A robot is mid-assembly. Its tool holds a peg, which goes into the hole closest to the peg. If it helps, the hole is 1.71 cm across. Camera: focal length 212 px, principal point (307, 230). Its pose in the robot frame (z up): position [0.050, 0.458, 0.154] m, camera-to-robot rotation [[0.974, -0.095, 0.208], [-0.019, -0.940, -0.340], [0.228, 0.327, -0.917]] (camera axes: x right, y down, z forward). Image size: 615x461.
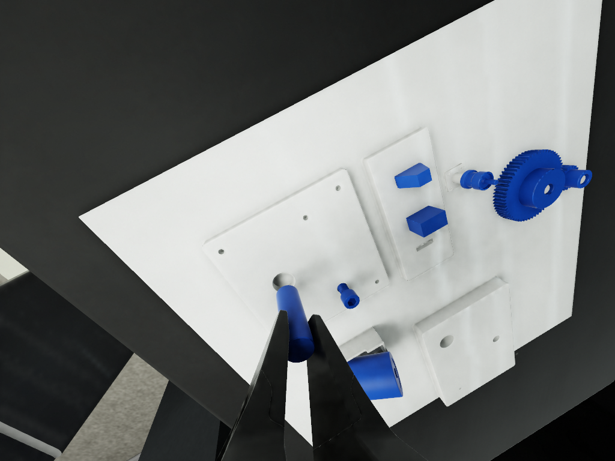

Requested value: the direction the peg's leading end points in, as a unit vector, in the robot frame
[0.01, -0.05, -1.00]
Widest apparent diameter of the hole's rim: 23 px
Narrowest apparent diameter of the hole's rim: 19 px
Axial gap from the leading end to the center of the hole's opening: 12.3 mm

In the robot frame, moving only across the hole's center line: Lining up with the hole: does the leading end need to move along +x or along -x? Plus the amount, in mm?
-x, 0.6 mm
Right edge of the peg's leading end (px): (298, 291)

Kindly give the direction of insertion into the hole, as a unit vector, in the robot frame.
[0.00, 0.00, -1.00]

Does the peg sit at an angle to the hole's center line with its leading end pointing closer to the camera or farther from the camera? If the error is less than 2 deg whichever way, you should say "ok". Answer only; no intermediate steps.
Farther

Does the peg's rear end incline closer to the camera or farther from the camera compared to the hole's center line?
Closer
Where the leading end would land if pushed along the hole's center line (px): (285, 285)

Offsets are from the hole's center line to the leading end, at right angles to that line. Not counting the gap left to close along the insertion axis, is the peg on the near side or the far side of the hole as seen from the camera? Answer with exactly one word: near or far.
far

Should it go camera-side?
Yes.
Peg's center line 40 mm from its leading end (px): (296, 337)
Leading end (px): (287, 294)
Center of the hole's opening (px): (284, 282)
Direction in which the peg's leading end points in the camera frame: [-0.21, -0.28, 0.94]
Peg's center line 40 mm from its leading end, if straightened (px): (297, 339)
